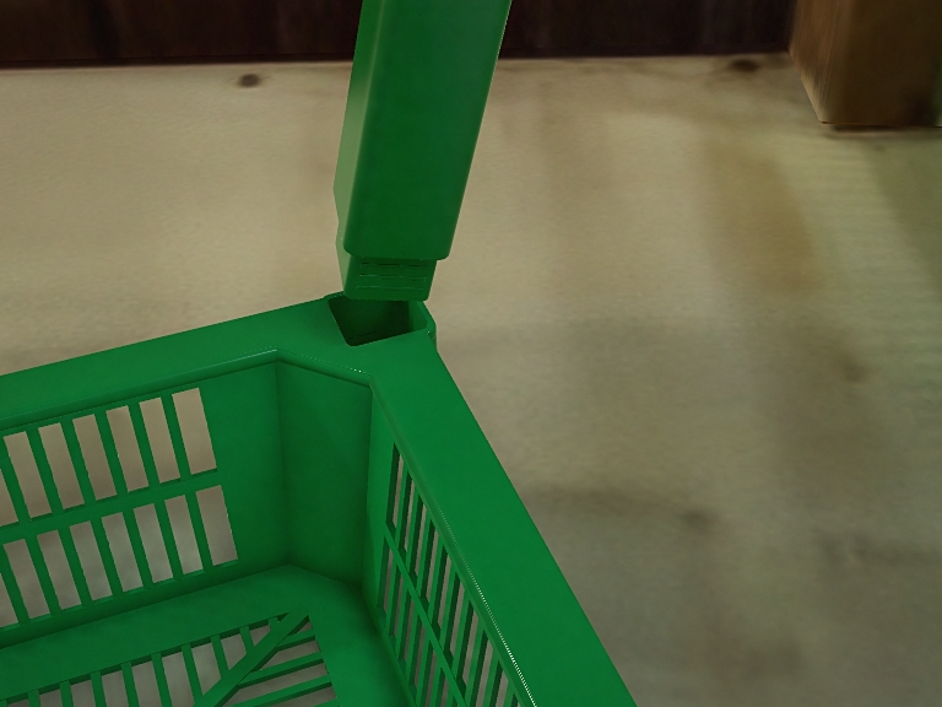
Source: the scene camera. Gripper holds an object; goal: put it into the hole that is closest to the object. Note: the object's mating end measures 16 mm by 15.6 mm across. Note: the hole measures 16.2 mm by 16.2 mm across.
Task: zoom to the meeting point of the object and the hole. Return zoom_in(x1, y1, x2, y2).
zoom_in(60, 0, 540, 480)
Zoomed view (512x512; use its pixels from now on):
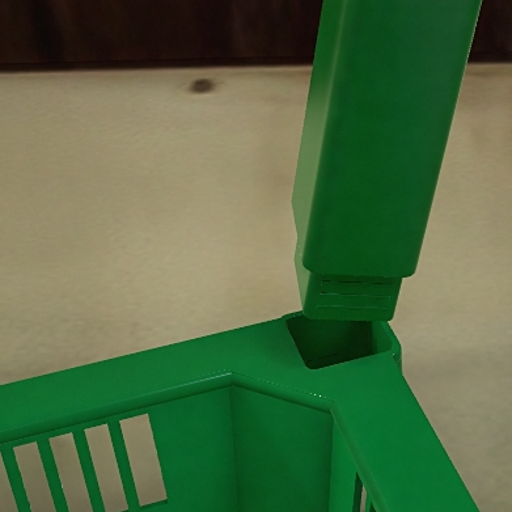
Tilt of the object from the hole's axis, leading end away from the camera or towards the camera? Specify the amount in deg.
4° away
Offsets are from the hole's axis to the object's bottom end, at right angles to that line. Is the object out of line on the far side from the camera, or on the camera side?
On the camera side, 5.2 mm.
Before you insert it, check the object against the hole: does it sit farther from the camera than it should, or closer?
Closer
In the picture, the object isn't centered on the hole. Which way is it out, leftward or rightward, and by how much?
Rightward, 1.5 mm
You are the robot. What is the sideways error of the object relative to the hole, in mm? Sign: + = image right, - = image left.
+1.5 mm
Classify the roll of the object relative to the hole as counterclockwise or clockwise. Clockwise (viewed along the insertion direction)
clockwise
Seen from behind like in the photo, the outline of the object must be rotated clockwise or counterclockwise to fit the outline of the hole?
counterclockwise
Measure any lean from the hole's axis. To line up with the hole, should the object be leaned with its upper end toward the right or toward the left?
Its upper end should be leaned toward the left.
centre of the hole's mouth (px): (338, 333)
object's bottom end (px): (343, 291)
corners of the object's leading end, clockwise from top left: (293, 260), (380, 264), (394, 322), (303, 319)
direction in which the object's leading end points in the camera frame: [-0.20, 0.72, 0.66]
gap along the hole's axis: 13.0 mm
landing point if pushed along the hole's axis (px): (348, 350)
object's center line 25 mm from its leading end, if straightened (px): (332, 164)
